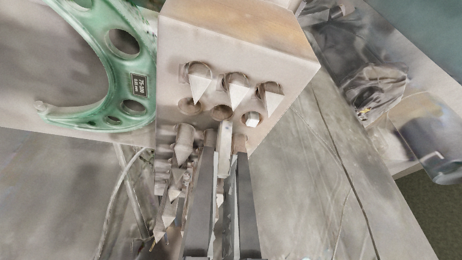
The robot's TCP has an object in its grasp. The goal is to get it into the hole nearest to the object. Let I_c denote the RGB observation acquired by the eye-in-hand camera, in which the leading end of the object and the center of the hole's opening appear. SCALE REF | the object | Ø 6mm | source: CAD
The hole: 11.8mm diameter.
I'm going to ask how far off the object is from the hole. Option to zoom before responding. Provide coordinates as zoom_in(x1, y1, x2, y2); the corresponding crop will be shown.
zoom_in(190, 90, 310, 210)
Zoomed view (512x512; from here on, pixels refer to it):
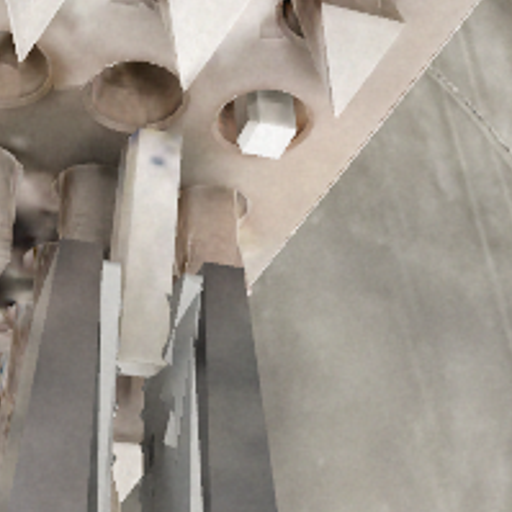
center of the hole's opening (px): (136, 98)
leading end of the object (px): (150, 142)
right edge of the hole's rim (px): (185, 99)
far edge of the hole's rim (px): (136, 130)
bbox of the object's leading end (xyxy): [119, 125, 182, 158]
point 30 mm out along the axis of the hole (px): (131, 318)
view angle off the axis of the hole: 48 degrees
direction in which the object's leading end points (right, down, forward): [0.06, -0.89, 0.46]
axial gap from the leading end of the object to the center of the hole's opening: 6.9 mm
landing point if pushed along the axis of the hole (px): (150, 98)
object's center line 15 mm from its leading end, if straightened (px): (149, 250)
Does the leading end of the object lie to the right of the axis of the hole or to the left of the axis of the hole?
right
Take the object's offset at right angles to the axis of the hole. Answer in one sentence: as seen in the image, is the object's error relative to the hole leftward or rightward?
Its error is rightward.
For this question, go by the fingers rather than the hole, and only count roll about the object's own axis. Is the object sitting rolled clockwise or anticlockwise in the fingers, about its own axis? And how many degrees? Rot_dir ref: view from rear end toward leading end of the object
0 degrees
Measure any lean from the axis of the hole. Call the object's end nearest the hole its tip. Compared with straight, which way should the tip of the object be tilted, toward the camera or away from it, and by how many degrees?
Away from the camera, 10°
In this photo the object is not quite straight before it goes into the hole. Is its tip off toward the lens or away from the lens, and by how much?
Toward the lens, 10°
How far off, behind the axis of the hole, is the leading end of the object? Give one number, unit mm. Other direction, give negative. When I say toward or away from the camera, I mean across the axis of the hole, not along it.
0.0
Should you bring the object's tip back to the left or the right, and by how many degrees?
The left, 4°
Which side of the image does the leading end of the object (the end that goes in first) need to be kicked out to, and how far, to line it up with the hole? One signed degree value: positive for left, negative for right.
4°
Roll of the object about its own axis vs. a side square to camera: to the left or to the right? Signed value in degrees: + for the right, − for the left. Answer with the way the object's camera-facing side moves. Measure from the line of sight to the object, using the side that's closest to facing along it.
13
